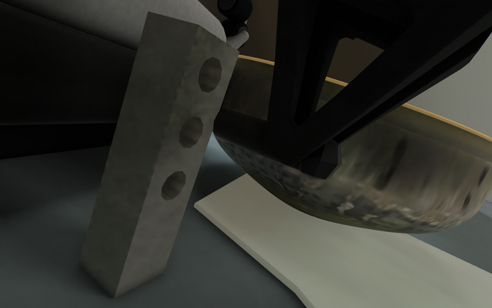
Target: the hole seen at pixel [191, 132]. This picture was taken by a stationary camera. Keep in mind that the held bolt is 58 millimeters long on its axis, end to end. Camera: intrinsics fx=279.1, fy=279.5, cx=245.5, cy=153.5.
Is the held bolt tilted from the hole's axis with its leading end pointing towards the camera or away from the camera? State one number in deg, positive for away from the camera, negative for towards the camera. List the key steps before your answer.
Leading end at (223, 123)
50 mm back along its center line: (320, 157)
If it were straight, that would be at (318, 165)
The difference has a component of 0.6 px towards the camera
At about 0.52 px/mm, that's 0.6 / 0.52 = 1.2 mm
Its tail end leans asin(1.2 / 50) = 1° that way, so its leading end points away from the camera
So: +1
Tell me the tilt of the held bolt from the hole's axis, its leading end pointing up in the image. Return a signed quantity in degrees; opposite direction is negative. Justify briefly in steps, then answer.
Leading end at (223, 123)
50 mm back along its center line: (320, 157)
If it were straight, that would be at (318, 165)
The difference has a component of 7.6 px up in the image
At about 2.46 px/mm, that's 7.6 / 2.46 = 3.1 mm
Its tail end leans asin(3.1 / 50) = 4° that way, so its leading end points down in the image
So: -4
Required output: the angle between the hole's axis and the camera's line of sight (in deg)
53
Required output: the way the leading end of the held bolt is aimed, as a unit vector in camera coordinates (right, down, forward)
[-0.83, -0.33, 0.45]
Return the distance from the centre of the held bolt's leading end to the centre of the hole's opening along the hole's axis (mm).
15.6
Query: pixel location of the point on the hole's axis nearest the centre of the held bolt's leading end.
(214, 144)
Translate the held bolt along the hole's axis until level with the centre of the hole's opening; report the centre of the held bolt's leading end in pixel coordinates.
(199, 112)
